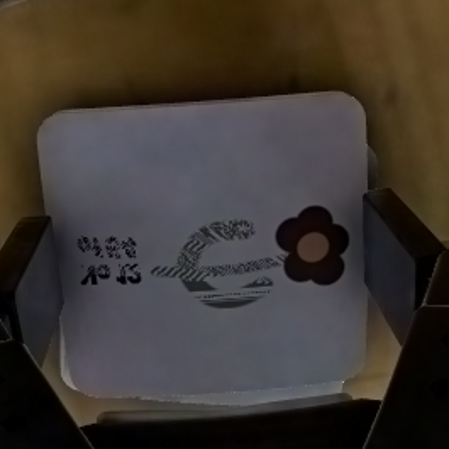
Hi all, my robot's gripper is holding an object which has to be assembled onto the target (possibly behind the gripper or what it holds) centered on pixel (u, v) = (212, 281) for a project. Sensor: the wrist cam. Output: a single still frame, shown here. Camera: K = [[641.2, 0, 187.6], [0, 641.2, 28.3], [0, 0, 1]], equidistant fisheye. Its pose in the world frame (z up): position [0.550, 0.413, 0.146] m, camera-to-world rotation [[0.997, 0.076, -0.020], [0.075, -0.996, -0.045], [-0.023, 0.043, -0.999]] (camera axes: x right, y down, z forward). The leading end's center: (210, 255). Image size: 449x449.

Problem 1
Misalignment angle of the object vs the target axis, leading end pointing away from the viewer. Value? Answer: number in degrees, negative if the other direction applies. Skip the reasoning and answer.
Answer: -0.3

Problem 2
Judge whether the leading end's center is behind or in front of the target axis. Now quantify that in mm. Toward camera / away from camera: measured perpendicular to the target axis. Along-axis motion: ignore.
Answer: In front, 8 mm

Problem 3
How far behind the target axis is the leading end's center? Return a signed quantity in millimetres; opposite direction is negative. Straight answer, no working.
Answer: -8
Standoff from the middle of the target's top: 2 mm

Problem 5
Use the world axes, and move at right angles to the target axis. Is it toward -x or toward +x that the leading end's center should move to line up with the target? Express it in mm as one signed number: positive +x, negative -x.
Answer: 1

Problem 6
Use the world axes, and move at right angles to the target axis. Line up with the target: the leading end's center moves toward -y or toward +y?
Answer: -y

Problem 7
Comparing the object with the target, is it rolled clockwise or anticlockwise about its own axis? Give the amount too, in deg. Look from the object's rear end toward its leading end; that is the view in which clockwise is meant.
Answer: Anticlockwise, 9.1 deg

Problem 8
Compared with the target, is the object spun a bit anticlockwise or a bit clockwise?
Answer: anticlockwise
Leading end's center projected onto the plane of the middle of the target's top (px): (210, 251)

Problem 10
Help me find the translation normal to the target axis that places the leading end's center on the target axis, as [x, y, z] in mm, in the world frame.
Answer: [1.2, -7.5, 0.0]

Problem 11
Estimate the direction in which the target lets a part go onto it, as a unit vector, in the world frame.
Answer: [0.00, 0.00, -1.00]
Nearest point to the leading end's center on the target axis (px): (212, 286)
